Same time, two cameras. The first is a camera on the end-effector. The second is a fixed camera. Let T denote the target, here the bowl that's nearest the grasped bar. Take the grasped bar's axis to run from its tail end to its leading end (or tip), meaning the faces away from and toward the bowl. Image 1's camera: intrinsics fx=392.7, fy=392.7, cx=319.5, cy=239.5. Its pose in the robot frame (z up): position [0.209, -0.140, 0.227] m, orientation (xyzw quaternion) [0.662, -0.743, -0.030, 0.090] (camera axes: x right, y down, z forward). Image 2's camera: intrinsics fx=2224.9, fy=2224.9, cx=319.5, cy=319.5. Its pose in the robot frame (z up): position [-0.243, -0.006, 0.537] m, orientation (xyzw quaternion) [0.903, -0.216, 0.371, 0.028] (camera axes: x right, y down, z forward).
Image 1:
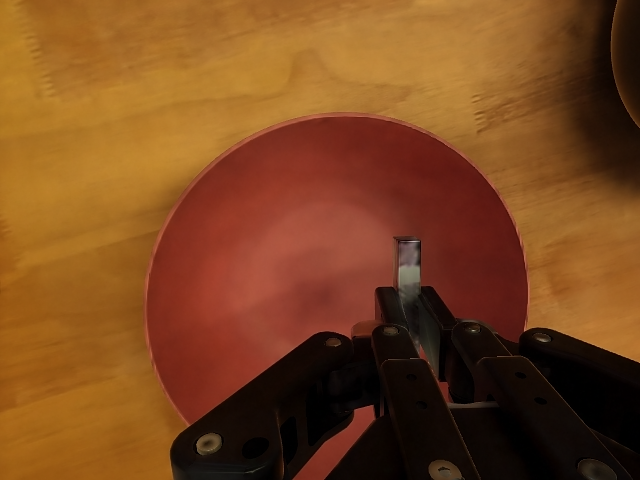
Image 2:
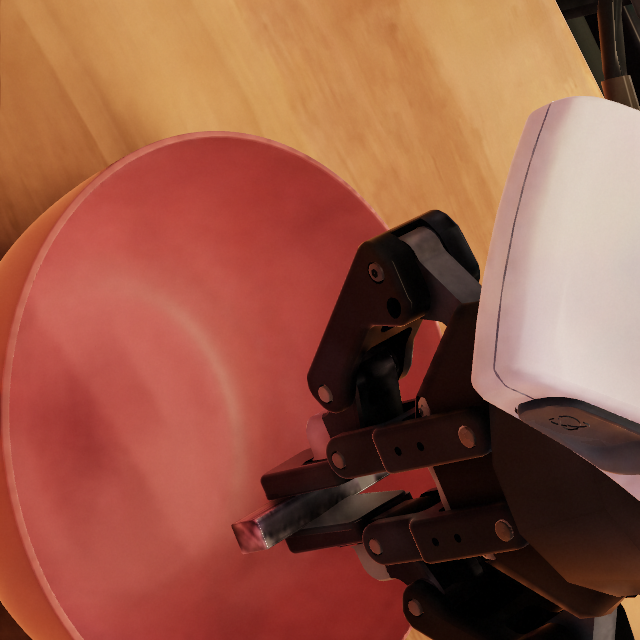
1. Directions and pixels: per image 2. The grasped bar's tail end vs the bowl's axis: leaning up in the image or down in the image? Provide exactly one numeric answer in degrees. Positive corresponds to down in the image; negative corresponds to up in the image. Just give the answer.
-4
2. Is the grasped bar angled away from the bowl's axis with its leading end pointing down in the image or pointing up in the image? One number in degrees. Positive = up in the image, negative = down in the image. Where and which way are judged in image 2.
-4
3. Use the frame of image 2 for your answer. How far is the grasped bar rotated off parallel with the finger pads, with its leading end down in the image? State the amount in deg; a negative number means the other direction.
-2
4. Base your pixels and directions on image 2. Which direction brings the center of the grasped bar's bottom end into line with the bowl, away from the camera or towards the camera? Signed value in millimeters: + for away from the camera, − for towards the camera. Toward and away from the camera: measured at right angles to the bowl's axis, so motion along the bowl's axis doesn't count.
-13.6
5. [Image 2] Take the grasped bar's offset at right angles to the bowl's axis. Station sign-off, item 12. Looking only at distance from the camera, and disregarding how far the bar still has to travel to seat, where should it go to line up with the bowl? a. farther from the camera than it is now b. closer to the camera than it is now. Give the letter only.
b
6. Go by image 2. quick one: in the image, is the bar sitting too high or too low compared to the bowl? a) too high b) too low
b
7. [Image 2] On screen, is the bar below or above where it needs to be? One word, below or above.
below
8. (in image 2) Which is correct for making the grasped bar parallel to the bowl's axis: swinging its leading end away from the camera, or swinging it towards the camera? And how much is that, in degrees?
Towards, 1 degree
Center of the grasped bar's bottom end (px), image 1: (403, 301)
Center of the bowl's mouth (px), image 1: (345, 315)
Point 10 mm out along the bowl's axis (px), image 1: (349, 324)
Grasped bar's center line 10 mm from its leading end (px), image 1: (409, 308)
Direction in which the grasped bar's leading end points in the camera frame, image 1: [-0.02, -0.15, 0.99]
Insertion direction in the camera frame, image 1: [-0.09, -0.16, 0.98]
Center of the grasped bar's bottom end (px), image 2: (302, 499)
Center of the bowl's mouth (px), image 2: (252, 428)
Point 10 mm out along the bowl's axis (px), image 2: (276, 425)
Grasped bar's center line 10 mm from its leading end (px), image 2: (326, 495)
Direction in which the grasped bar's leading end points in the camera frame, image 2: [-0.67, 0.18, 0.72]
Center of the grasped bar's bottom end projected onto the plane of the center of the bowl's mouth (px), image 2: (295, 499)
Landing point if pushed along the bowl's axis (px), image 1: (401, 298)
